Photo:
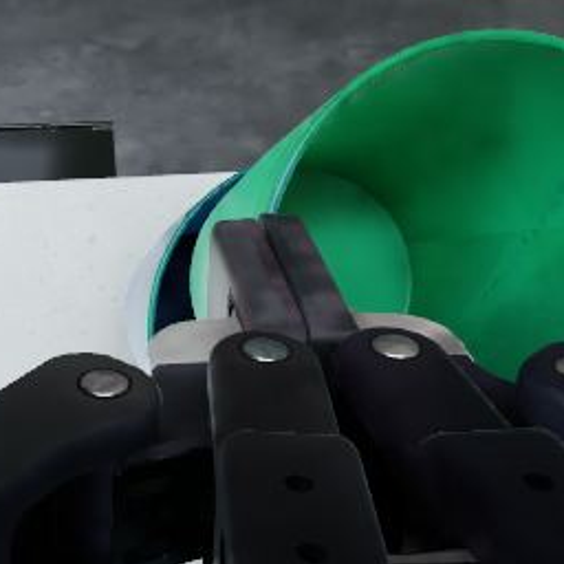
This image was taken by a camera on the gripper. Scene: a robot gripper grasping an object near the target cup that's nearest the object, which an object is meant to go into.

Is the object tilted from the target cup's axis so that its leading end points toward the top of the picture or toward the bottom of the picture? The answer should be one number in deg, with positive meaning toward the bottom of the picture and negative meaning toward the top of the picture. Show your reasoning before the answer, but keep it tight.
Leading end at (302, 281)
50 mm back along its center line: (408, 287)
If it were straight, that would be at (410, 286)
The difference has a component of 1.4 px toward the bottom of the picture
At about 5.68 px/mm, that's 1.4 / 5.68 = 0.2 mm
Its back end leans asin(0.2 / 50) = 0° that way
So: 0
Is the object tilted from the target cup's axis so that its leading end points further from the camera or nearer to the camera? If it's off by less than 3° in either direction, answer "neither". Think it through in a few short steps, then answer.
Leading end at (302, 281)
50 mm back along its center line: (408, 287)
If it were straight, that would be at (410, 286)
The difference has a component of 1.8 px nearer to the camera
At about 5.34 px/mm, that's 1.8 / 5.34 = 0.3 mm
Its back end leans asin(0.3 / 50) = 0° that way
So: neither
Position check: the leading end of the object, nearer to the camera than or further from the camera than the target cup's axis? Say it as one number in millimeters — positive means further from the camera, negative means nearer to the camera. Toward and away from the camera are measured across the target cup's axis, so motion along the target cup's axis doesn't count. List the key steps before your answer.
Leading end at (302, 281), target cup at (321, 329)
Gap along the axis ≈ 2.6 mm
Pushed straight in, it lands at (298, 280)
Its miss has a component of 26.7 px nearer to the camera
Scale that way ≈ 4.3 px/mm
Offset = 26.7 / 4.3 = 6.2 mm
So: -6.2
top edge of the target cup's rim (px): (335, 159)
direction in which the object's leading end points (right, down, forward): [-0.14, 0.04, 0.99]
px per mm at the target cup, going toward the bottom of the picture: 4.5
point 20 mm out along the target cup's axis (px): (359, 334)
